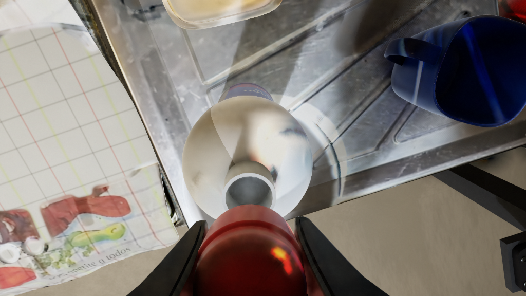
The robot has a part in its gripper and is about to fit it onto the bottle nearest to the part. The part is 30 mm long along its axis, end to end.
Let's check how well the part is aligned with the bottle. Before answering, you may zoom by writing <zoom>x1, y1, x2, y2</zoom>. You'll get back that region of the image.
<zoom>130, 66, 360, 296</zoom>
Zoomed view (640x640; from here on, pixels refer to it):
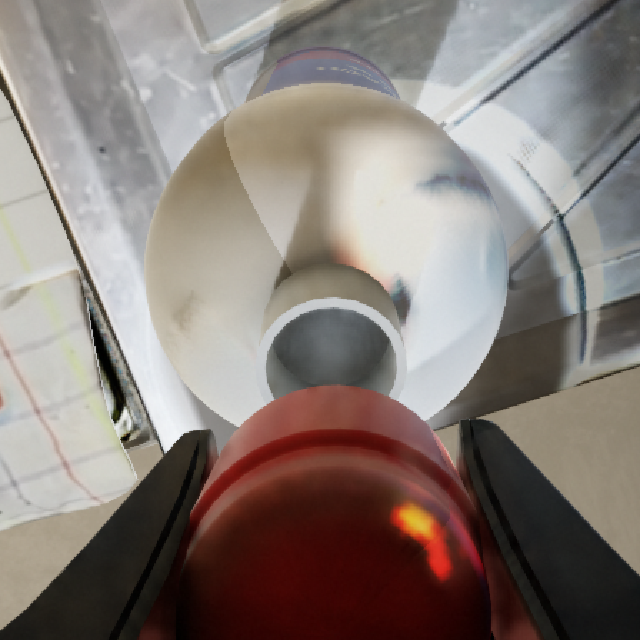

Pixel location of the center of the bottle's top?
[331, 368]

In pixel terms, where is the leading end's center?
[334, 507]

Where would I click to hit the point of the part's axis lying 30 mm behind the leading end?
[334, 635]

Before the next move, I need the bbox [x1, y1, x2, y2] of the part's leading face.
[208, 382, 458, 631]

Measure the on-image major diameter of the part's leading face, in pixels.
251 px

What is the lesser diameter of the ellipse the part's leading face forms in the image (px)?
246 px

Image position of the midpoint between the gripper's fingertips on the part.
[333, 475]

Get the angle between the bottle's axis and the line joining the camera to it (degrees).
25 degrees

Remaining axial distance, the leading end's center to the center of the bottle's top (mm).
32.7 mm

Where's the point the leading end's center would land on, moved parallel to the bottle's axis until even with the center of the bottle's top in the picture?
[331, 379]

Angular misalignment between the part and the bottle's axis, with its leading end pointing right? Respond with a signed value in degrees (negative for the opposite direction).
0

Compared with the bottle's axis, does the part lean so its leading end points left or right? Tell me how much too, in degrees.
0 degrees

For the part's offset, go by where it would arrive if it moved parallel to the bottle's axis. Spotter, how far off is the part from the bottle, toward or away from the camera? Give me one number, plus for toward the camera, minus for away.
-1.8 mm

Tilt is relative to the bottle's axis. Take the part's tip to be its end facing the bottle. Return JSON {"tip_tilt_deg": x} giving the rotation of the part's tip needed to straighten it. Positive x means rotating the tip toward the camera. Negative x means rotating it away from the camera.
{"tip_tilt_deg": 15}

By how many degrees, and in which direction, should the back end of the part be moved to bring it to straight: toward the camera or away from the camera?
15°, away from the camera
